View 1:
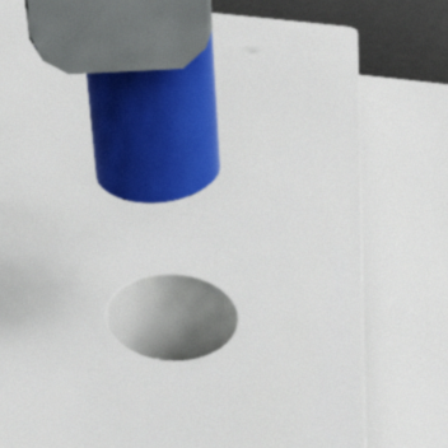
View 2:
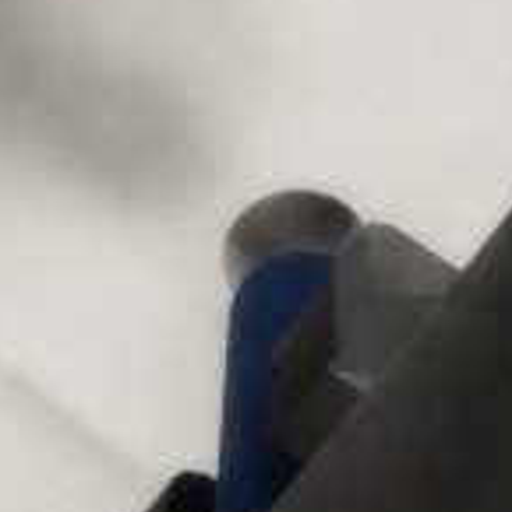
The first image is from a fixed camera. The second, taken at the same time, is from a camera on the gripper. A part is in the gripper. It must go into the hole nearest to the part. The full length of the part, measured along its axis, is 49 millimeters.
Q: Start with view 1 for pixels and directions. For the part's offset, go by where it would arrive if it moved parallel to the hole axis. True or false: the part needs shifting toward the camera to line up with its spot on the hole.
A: True
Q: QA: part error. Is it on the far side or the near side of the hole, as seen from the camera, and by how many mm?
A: Far side, 2.5 mm
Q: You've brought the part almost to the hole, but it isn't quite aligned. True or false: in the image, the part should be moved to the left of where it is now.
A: False
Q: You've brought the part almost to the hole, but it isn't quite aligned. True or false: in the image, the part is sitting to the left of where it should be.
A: True
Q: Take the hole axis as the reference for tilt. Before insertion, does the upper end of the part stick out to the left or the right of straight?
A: left
